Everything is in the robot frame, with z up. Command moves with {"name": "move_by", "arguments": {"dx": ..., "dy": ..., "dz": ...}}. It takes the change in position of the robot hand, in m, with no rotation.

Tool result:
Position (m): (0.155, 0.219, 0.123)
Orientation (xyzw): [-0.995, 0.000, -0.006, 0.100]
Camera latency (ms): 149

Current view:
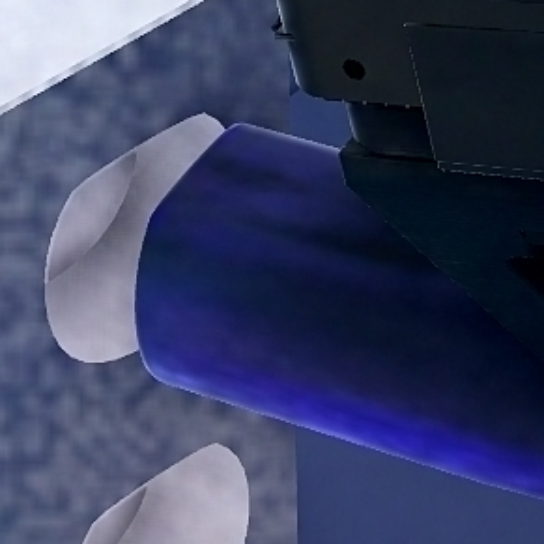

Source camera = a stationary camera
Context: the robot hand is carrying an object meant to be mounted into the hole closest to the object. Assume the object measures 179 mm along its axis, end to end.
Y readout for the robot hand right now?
0.219
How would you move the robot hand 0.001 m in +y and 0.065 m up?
{"name": "move_by", "arguments": {"dx": 0.000, "dy": 0.001, "dz": 0.065}}
